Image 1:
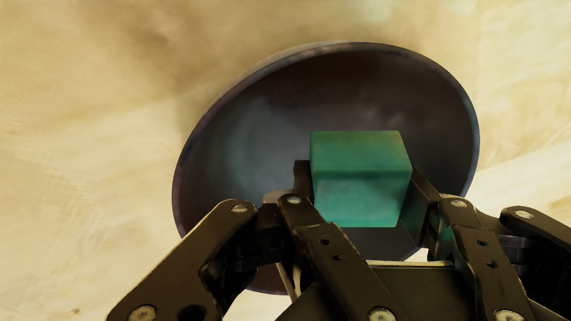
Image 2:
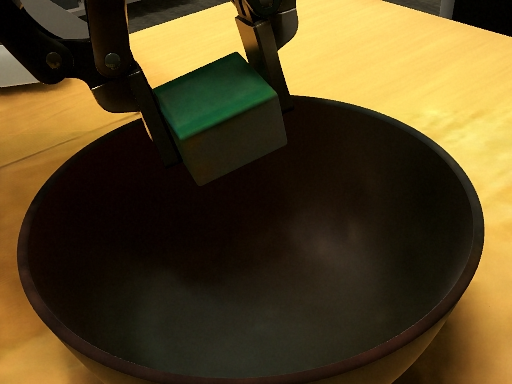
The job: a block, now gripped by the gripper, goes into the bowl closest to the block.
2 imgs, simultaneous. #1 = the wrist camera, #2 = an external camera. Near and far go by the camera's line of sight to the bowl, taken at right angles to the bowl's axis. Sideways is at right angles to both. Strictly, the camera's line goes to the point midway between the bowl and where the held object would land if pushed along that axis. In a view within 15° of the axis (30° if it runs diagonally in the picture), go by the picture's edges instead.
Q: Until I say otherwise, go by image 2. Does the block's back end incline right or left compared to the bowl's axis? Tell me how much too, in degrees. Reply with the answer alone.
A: left, 9°
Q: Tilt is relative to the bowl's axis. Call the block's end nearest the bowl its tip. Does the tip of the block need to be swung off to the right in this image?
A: No.
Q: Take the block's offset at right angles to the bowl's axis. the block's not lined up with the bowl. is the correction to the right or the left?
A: to the right
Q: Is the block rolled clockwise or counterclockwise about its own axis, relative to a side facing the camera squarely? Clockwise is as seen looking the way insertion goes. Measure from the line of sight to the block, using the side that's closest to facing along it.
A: counterclockwise
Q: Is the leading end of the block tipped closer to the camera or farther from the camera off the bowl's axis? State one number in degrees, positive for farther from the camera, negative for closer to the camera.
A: 10
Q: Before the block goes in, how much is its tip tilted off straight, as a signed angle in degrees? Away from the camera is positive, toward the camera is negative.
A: +10°
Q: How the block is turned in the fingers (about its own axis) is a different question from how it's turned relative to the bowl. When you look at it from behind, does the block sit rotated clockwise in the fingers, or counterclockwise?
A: counterclockwise
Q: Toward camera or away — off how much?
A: 29.9 mm away from the camera.
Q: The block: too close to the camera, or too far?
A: Too far
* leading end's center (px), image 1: (349, 160)
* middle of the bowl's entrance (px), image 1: (334, 199)
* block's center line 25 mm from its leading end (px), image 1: (357, 199)
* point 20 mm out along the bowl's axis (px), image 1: (346, 225)
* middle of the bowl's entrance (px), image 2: (248, 195)
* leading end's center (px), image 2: (225, 140)
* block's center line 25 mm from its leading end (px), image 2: (210, 92)
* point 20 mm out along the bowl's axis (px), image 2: (244, 151)
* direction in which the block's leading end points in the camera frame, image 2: [0.20, 0.67, 0.72]
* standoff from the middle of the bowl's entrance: 6.9 mm
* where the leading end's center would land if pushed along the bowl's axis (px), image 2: (227, 155)
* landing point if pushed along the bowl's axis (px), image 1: (345, 152)
